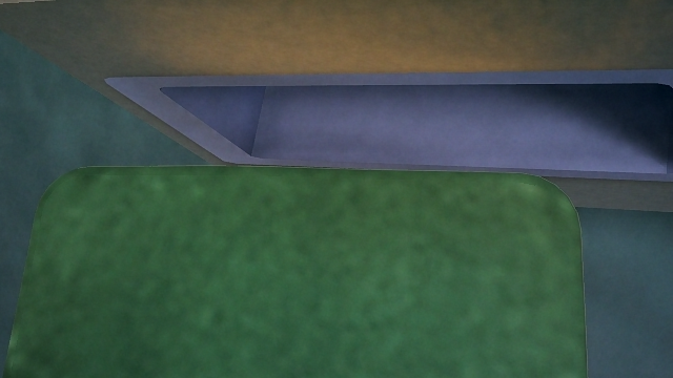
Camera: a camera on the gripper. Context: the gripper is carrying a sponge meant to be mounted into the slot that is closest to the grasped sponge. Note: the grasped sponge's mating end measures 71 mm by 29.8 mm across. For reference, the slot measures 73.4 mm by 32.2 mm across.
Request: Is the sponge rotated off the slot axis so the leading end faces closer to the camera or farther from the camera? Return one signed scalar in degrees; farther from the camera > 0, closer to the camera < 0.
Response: 1
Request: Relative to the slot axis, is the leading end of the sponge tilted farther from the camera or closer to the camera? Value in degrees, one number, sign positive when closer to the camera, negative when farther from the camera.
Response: -1
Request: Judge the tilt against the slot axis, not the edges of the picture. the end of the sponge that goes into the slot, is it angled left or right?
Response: left
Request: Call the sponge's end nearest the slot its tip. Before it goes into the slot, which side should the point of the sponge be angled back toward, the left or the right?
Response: It should be angled back toward the right.
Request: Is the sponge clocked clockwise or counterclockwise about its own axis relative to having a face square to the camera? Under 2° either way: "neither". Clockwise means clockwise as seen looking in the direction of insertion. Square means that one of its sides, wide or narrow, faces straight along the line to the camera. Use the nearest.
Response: Counterclockwise
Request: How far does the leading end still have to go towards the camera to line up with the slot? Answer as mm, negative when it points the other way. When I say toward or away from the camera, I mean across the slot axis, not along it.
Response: -2.2
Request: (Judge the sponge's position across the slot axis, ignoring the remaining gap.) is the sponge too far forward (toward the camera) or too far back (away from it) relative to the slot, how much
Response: too far forward, 2.2 mm
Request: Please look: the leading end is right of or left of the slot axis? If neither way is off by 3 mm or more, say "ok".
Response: Left
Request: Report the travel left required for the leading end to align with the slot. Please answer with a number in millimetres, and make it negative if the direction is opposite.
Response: -12.1
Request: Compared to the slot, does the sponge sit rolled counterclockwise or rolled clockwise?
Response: Clockwise
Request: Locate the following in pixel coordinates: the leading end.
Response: [317, 195]
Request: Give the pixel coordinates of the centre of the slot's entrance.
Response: [413, 129]
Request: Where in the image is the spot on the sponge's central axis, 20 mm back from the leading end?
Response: [306, 335]
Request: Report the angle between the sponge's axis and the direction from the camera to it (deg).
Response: 74°
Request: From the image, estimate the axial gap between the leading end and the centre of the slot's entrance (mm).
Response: 13.1 mm
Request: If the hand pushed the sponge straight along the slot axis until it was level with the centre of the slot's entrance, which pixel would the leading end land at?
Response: [333, 111]
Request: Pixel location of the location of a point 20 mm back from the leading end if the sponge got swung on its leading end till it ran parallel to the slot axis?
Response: [292, 333]
